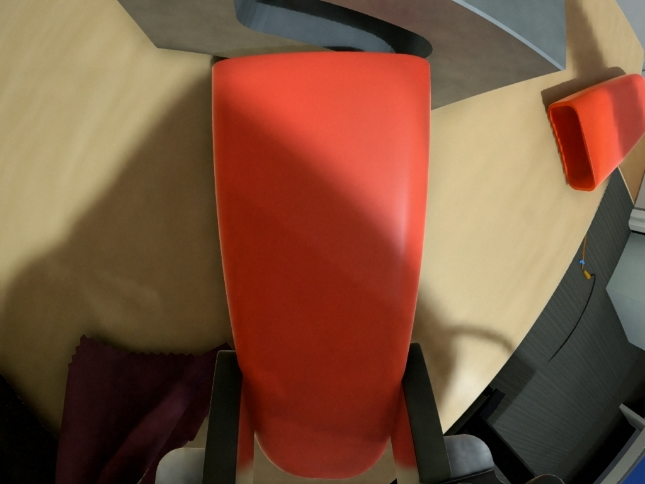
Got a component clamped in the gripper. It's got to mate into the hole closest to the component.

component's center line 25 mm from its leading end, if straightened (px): (291, 180)
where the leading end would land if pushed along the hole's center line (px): (332, 22)
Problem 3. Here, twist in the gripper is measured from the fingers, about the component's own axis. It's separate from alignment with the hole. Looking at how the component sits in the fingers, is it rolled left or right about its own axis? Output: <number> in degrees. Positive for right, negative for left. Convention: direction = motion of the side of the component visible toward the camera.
-6.4
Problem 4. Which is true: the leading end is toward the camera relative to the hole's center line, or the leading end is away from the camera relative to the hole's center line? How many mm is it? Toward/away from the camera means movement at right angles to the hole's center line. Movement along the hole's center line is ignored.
3.4 mm toward
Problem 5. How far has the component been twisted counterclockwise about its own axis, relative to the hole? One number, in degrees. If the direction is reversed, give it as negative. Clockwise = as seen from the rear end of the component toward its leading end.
+12.6
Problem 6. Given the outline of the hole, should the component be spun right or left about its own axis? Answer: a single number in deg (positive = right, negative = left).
+12.6
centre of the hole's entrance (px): (331, 29)
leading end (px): (320, 65)
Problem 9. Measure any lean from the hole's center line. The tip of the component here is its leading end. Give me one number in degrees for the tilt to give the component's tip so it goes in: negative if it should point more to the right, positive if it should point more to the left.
-14.2°
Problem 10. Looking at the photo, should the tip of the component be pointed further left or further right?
It should be pointed further right.
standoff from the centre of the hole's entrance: 11.1 mm
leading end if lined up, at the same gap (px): (319, 71)
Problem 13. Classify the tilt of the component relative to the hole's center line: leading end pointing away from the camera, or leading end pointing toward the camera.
toward
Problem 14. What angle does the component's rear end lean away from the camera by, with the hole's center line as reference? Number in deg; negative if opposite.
+5.8
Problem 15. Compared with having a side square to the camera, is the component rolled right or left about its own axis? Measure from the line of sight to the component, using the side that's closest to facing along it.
left
